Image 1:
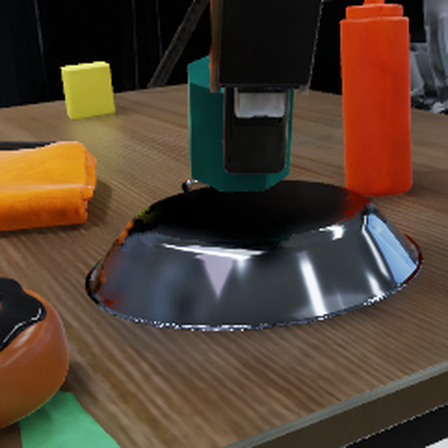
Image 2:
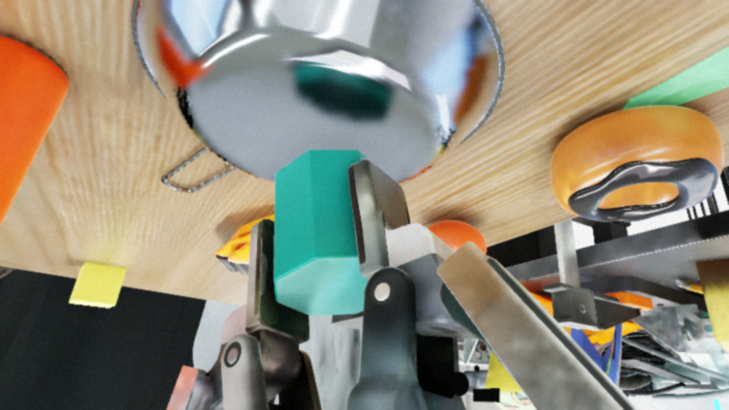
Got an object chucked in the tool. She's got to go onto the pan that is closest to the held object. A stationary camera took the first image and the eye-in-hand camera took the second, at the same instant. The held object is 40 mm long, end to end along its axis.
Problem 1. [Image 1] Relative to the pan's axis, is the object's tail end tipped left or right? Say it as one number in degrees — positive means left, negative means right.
-5
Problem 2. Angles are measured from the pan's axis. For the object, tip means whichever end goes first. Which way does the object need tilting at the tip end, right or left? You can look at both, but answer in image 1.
Right
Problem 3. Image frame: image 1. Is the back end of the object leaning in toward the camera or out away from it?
toward
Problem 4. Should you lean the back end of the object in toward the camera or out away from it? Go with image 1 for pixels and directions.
away
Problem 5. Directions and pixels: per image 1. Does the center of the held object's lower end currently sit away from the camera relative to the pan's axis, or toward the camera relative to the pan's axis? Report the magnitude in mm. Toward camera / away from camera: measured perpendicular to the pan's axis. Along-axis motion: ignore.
toward, 5 mm
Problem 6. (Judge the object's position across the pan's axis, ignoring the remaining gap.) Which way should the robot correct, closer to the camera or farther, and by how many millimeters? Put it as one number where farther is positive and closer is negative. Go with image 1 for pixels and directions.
+5 mm
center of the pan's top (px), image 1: [254, 206]
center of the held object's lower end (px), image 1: [238, 167]
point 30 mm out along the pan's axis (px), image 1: [248, 132]
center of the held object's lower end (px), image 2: [329, 186]
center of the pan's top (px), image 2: [315, 140]
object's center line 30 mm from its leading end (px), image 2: [336, 260]
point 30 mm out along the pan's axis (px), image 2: [304, 215]
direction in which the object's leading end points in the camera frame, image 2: [-0.12, -0.79, 0.60]
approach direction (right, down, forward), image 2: [0.07, -0.91, 0.41]
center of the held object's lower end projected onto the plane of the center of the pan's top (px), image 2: [335, 143]
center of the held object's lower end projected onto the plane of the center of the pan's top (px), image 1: [242, 211]
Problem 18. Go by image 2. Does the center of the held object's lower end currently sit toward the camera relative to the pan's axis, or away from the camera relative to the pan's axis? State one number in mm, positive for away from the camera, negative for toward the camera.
0
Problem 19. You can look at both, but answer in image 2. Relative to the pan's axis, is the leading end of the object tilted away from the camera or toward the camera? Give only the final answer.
away
